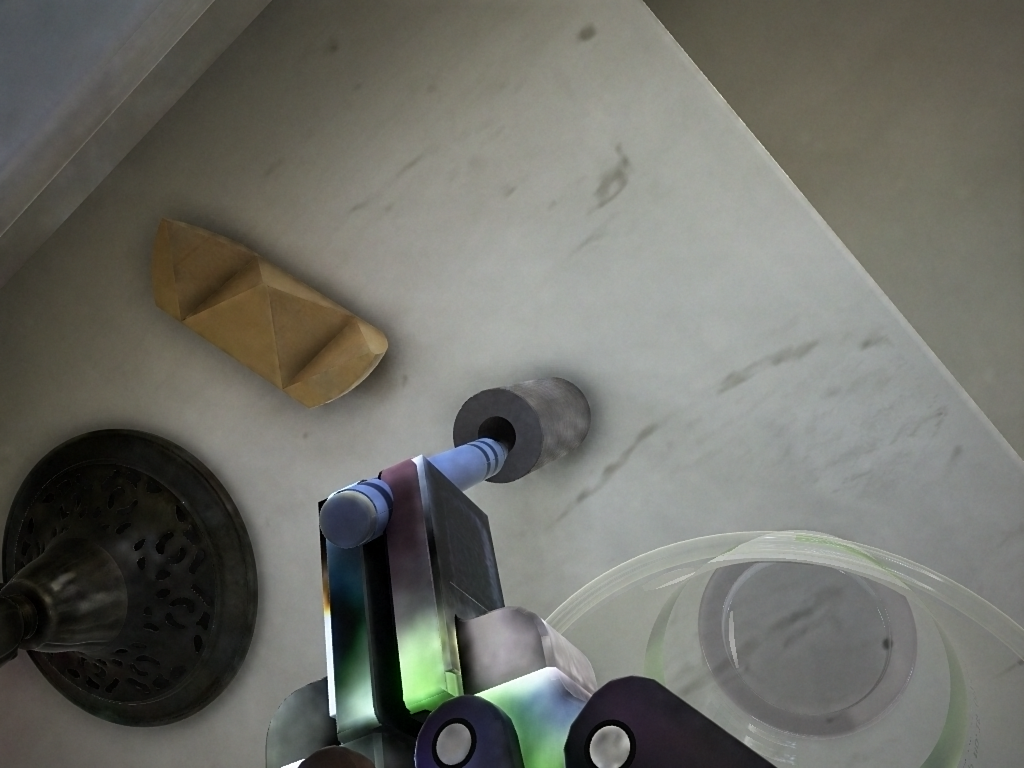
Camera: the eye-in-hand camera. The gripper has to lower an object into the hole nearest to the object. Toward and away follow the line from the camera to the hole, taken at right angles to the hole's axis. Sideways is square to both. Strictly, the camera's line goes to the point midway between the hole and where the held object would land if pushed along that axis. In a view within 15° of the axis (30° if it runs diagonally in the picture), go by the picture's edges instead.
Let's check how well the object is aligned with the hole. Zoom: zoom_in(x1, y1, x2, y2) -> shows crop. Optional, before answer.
zoom_in(390, 330, 550, 490)
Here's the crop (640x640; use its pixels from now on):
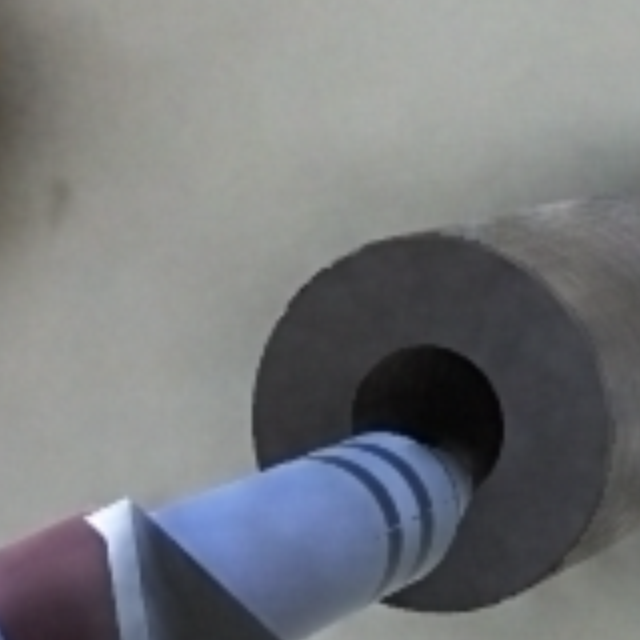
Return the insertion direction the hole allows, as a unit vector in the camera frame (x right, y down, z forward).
[0.31, -0.06, 0.95]
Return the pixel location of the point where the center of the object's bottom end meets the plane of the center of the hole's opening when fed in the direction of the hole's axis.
(483, 466)
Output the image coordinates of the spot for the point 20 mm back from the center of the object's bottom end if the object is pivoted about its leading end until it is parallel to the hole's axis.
(313, 535)
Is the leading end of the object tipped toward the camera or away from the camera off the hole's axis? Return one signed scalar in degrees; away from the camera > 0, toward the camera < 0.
4
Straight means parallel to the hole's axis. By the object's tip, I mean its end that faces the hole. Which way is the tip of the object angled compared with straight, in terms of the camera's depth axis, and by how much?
Away from the camera, 4°
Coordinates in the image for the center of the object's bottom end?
(442, 483)
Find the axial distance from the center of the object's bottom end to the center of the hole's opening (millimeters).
7.1
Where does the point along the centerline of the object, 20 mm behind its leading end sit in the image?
(341, 529)
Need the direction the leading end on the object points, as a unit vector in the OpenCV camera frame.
[0.24, -0.04, 0.97]
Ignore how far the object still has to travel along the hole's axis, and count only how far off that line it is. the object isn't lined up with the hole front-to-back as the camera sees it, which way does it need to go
back, away from the camera
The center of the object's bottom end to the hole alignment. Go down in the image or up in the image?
up
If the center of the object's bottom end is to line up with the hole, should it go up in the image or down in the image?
up
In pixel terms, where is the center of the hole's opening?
(427, 425)
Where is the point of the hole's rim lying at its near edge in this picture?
(498, 397)
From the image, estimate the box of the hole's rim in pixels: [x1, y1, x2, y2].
[351, 345, 503, 505]
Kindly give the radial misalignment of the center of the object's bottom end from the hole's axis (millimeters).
4.0
